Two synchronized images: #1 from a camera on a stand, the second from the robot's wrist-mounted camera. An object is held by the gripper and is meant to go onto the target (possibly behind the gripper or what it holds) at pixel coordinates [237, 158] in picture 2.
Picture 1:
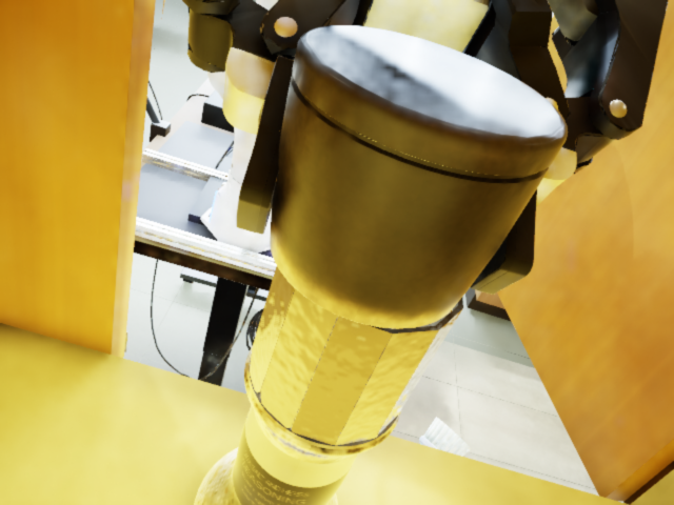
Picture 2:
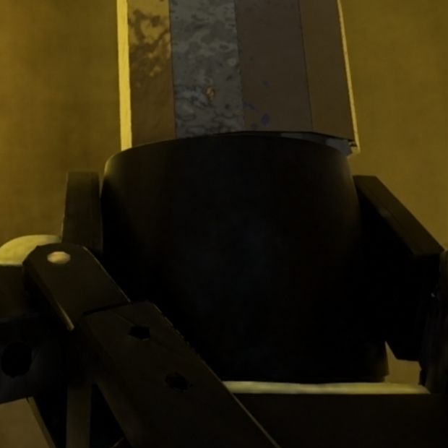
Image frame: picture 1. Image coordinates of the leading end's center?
(365, 259)
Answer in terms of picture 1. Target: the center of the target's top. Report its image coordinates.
(376, 262)
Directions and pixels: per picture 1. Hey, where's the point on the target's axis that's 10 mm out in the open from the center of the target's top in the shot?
(389, 232)
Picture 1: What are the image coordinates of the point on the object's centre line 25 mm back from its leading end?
(397, 178)
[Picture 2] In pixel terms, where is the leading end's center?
(222, 162)
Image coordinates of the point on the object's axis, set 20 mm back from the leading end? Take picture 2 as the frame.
(227, 256)
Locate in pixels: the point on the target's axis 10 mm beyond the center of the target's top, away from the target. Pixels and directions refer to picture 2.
(241, 205)
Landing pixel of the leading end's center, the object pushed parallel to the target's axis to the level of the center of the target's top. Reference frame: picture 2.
(222, 159)
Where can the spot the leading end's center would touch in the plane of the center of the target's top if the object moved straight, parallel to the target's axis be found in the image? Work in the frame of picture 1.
(364, 261)
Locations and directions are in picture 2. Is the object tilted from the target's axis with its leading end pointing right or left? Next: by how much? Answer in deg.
1° right
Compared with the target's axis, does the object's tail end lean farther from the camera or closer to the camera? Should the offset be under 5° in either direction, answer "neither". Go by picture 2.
neither
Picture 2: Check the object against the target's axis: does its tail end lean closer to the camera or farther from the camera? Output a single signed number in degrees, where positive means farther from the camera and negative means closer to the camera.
-1
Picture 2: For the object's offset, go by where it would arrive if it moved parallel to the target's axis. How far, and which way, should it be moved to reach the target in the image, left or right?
3.2 mm right
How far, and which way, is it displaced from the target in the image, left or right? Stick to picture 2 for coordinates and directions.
3.2 mm left
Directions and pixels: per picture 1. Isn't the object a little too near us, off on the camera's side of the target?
Yes
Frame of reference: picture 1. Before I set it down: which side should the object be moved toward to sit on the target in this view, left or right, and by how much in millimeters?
Right, 2.9 millimeters
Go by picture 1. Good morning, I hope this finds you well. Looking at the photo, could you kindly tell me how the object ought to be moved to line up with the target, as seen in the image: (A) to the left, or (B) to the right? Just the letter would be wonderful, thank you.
B
